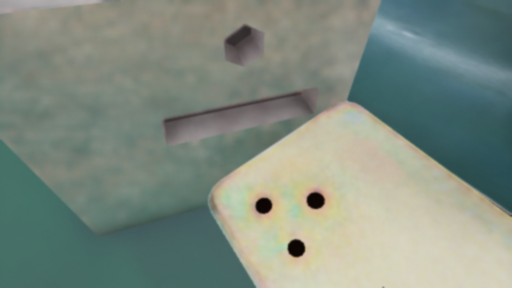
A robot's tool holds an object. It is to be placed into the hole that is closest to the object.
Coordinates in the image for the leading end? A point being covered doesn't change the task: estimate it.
[278, 147]
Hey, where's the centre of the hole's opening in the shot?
[245, 115]
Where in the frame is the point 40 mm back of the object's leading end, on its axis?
[396, 272]
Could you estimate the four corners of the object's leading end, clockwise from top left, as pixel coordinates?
[205, 186], [341, 96], [339, 114], [214, 199]
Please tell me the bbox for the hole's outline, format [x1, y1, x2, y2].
[158, 86, 320, 146]
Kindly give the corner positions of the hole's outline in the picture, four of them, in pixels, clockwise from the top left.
[158, 119], [320, 86], [314, 113], [167, 146]
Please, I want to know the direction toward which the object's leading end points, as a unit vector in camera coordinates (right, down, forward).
[-0.55, -0.63, 0.55]
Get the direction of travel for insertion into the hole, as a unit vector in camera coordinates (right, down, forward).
[-0.32, -0.73, 0.61]
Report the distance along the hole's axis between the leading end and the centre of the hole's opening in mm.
21.5 mm
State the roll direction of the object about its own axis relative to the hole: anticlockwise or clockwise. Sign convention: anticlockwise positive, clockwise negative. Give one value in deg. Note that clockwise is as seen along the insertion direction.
+12.5
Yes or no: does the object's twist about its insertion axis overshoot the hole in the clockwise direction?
No
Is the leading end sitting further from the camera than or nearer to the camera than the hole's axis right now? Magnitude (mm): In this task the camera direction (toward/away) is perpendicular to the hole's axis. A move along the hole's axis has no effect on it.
Nearer, 5.6 mm
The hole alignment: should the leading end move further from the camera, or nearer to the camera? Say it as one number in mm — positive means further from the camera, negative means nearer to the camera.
+5.6
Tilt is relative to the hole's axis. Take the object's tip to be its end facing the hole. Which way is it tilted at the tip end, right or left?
left
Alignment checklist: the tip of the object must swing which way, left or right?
right
